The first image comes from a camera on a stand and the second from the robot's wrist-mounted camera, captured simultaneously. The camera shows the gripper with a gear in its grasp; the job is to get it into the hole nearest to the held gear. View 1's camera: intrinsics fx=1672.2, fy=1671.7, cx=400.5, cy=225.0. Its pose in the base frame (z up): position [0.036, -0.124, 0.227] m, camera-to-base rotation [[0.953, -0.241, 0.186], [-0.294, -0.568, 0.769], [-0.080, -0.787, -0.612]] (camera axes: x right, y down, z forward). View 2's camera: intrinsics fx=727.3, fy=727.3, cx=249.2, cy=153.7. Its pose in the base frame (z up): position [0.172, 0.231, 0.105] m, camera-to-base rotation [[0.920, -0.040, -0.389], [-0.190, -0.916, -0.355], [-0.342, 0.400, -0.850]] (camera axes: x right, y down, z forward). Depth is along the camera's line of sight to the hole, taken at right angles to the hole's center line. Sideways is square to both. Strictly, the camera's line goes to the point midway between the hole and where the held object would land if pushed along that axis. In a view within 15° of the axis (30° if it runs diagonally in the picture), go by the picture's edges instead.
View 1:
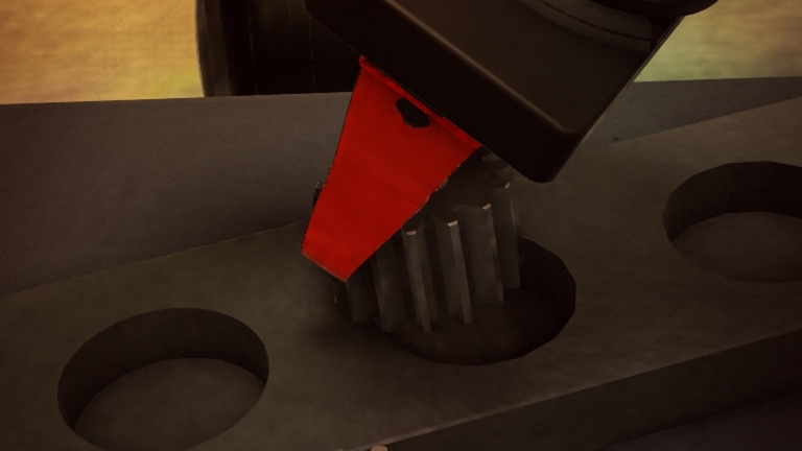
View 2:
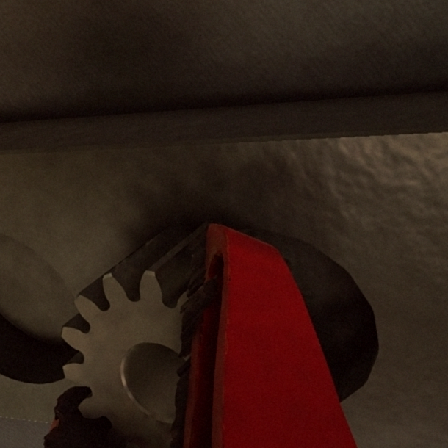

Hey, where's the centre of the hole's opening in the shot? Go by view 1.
(473, 295)

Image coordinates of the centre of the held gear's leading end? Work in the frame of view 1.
(429, 277)

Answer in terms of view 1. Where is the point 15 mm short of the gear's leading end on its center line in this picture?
(419, 219)

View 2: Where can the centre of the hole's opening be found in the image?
(270, 324)

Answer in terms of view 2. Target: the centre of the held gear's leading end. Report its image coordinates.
(221, 314)

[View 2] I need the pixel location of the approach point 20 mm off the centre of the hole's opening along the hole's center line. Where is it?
(235, 389)

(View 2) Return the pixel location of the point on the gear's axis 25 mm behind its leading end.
(159, 382)

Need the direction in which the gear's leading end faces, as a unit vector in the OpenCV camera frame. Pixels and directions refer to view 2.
[0.39, -0.28, 0.87]

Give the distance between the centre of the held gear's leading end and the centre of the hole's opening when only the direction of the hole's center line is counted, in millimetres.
4 mm

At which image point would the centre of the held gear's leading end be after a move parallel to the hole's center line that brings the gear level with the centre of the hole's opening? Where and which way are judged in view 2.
(228, 302)

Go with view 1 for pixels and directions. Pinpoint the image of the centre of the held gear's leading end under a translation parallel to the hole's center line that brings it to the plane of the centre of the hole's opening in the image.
(430, 292)

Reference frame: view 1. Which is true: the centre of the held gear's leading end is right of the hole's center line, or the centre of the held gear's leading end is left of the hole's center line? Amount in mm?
Left, 9 mm

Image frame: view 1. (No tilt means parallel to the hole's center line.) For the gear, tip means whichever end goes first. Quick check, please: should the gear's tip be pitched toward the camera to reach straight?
No

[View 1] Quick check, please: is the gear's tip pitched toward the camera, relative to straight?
Yes

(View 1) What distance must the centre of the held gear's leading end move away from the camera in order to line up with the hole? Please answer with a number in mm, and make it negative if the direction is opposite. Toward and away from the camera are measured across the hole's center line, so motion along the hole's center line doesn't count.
-2

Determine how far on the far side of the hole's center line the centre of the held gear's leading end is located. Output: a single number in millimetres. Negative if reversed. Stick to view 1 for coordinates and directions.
2

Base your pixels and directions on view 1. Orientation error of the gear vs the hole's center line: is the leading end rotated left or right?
Right
